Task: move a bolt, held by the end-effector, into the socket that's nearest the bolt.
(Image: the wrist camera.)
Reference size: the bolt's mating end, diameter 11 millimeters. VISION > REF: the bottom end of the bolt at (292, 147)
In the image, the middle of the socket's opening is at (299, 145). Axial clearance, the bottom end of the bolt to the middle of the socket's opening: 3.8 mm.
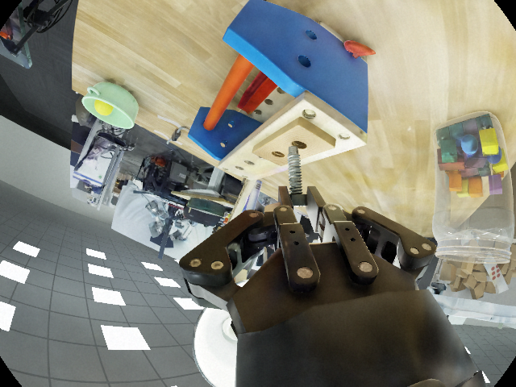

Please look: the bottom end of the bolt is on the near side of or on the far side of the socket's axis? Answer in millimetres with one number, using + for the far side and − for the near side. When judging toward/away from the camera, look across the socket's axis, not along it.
-0.9

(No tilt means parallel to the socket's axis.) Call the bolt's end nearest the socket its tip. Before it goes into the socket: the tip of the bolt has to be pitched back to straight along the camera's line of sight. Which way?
Away from the lens

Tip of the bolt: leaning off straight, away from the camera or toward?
Toward

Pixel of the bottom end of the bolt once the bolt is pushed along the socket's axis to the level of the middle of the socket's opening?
(293, 143)

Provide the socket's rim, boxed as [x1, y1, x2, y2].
[291, 141, 306, 148]

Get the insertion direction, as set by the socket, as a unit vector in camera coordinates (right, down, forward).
[0.27, -0.94, 0.20]

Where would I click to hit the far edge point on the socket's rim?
(298, 148)

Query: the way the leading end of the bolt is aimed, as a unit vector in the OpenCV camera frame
[-0.04, -0.99, 0.10]

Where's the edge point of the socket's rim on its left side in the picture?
(291, 143)

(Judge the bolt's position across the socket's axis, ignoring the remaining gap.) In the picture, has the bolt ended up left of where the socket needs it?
Yes

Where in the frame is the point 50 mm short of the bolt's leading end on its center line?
(296, 205)

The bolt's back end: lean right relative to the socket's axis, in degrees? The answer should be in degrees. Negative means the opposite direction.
18
